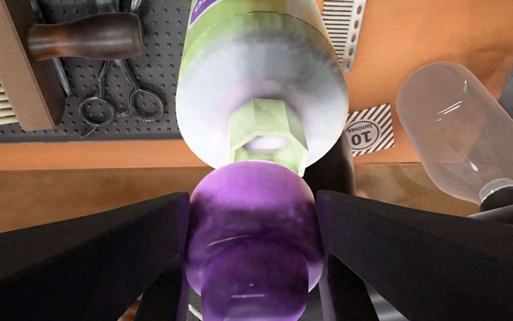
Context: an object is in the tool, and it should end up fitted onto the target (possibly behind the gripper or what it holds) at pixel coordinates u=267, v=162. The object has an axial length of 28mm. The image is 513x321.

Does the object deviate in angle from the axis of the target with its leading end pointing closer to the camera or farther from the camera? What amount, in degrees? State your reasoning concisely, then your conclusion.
If it were straight, the object would be seen about 47° from end-on
It's seen about 44° from end-on
Its tail end leans 47 - 44 = 3° closer to the camera, so its leading end points farther from the camera
So: farther, 3 degrees
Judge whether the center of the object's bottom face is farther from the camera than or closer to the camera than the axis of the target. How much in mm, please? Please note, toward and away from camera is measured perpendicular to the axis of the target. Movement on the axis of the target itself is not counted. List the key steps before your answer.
Leading end at [251, 206], target at [267, 162]
Gap along the axis ≈ 20.3 mm
Pushed straight on, it lands at [248, 148]
Its miss has a component of 16.1 px closer to the camera
Scale that way ≈ 2.91 px/mm
Offset = 16.1 / 2.91 = 5.5 mm
So: closer, 5.5 mm
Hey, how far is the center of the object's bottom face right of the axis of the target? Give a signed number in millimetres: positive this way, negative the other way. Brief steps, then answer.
Leading end at [251, 206], target at [267, 162]
Gap along the axis ≈ 20.3 mm
Pushed straight on, it lands at [248, 148]
Its miss has a component of 17.6 px left
Scale that way ≈ 3.82 px/mm
Offset = 17.6 / 3.82 = 4.6 mm
So: -4.6
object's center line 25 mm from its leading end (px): [256, 306]
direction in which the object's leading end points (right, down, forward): [-0.04, -0.62, 0.78]
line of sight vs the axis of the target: 42 degrees
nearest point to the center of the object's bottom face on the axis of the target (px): [273, 221]
